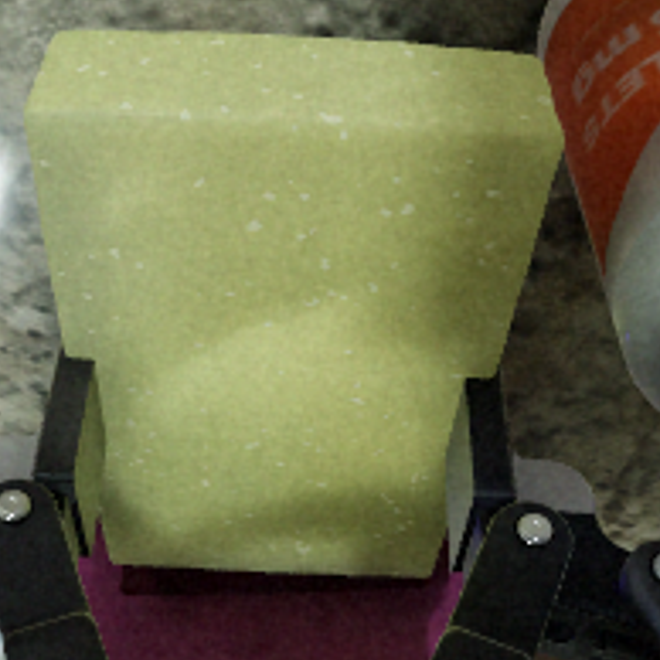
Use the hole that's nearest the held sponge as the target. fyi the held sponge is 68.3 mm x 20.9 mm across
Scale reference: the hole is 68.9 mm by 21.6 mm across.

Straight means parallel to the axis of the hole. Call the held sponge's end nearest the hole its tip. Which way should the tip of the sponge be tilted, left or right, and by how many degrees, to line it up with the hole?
Right, 7 degrees
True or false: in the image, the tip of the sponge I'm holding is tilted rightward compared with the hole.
False
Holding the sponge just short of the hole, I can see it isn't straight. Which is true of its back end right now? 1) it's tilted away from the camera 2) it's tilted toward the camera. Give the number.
2
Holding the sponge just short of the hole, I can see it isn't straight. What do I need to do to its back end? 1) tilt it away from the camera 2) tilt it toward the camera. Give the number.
1
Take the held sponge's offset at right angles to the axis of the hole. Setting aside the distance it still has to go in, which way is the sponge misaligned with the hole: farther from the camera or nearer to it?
Nearer
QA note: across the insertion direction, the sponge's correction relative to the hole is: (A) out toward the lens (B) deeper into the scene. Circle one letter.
B
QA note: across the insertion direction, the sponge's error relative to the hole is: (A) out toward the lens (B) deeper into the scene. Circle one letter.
A
